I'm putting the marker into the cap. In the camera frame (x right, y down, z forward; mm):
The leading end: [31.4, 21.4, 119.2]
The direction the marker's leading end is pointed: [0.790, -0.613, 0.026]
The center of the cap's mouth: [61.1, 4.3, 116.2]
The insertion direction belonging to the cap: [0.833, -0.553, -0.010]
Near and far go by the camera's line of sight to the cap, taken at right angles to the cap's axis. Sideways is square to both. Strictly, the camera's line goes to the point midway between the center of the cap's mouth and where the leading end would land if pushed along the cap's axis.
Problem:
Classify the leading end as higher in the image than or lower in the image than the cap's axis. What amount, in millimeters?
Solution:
2.9 mm higher
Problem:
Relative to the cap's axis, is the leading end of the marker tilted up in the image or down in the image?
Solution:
Up
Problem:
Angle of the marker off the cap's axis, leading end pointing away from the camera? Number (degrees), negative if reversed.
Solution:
+1
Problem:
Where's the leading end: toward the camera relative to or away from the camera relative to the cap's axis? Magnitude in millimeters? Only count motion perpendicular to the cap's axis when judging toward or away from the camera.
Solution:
1.9 mm away
